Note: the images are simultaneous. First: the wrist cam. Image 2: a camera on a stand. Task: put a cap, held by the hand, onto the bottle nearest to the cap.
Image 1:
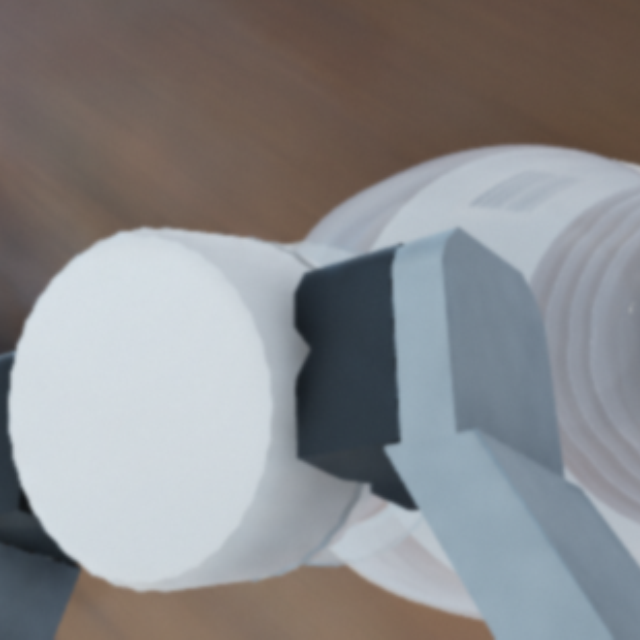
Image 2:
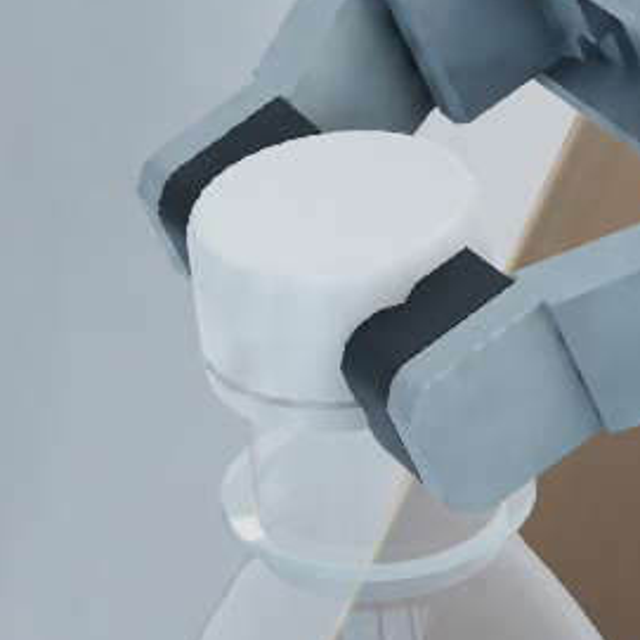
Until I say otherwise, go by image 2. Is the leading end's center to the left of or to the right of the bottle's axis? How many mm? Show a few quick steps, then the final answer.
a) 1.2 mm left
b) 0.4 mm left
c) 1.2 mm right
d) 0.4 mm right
Leading end at (354, 352), bottle at (377, 479)
Gap along the axis ≈ 14.3 mm
Pushed straight on, it lands at (364, 469)
Its miss has a component of 11.8 px left
Scale that way ≈ 9.55 px/mm
Offset = 11.8 / 9.55 = 1.2 mm
Final answer: a

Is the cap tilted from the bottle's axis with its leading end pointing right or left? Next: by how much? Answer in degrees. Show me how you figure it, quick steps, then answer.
Leading end at (354, 352)
10 mm back along its center line: (342, 269)
If it were straight, that would be at (348, 268)
The difference has a component of 5.6 px left
At about 9.75 px/mm, that's 5.6 / 9.75 = 0.6 mm
Its back end leans asin(0.6 / 10) = 3° that way, so its leading end points right
Final answer: Right, 3°

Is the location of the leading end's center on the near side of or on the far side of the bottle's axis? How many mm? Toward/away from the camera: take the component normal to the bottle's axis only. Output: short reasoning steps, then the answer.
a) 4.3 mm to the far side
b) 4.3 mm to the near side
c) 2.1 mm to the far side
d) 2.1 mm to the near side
Image 2: leading end at (354, 352), bottle at (377, 479)
Image 1: leading end at (247, 403), bottle at (304, 400)
Let g be the gap along the axis, d the offset away from image 2's camera, and s the offset to the right in image 2
s ≈ -1.2 mm
In image 2 it looks 13.3 mm out along the axis: 0.85 g + 0.53 d = 13.3
In image 1 it looks 5.5 mm out along the axis: 0.53 g - 0.79 d + 0.32 s = 5.5
Solving: g = 14.3 mm, d = 2.1 mm
Final answer: c
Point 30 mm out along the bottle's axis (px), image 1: (125, 421)
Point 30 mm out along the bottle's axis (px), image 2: (357, 229)
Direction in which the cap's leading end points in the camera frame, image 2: [0.12, 0.84, 0.53]
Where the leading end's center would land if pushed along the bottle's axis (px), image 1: (323, 395)
